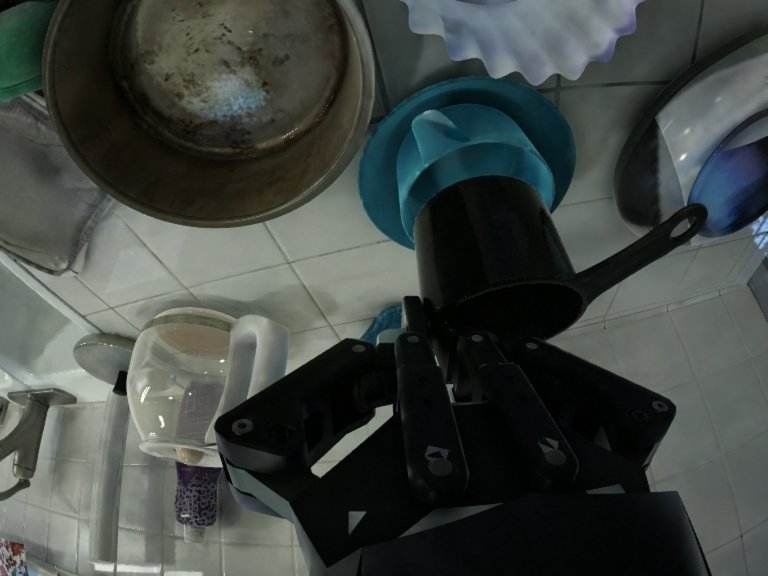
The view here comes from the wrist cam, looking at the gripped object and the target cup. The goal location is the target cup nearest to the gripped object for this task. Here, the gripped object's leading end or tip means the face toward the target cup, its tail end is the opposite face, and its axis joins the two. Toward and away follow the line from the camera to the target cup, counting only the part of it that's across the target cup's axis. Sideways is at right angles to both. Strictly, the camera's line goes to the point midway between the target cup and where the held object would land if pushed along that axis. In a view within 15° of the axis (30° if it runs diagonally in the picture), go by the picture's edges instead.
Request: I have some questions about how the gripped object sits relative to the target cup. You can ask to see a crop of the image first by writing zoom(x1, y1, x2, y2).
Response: zoom(320, 0, 670, 350)
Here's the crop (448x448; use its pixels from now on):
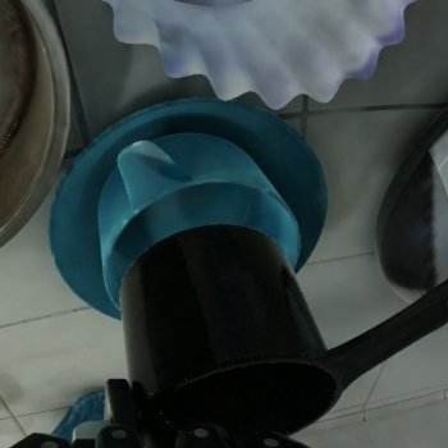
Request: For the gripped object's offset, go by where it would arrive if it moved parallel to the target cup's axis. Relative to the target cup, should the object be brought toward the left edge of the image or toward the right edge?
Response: It should be brought toward the right edge.
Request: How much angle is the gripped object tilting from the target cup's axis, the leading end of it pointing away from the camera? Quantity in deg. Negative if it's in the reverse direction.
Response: -5
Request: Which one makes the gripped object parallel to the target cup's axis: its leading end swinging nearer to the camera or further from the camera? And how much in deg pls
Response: further, 5 degrees
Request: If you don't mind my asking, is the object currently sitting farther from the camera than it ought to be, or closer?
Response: closer
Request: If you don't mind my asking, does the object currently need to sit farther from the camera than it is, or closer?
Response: farther
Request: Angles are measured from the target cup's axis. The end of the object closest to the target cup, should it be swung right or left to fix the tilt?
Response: It should be swung left.
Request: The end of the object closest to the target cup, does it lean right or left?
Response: It leans right.
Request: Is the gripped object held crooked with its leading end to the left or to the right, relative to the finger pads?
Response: left
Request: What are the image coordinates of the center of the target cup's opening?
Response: (205, 266)
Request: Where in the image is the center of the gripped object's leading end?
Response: (203, 281)
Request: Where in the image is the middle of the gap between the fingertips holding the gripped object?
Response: (133, 405)
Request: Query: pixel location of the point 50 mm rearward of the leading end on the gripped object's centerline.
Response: (232, 390)
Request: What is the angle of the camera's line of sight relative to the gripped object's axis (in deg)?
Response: 52 degrees
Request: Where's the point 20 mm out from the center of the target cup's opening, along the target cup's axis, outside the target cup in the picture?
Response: (217, 297)
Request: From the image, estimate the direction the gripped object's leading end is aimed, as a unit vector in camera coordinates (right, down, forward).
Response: [-0.08, -0.86, 0.51]
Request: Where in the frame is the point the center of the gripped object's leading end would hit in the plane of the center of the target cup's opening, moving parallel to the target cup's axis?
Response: (191, 247)
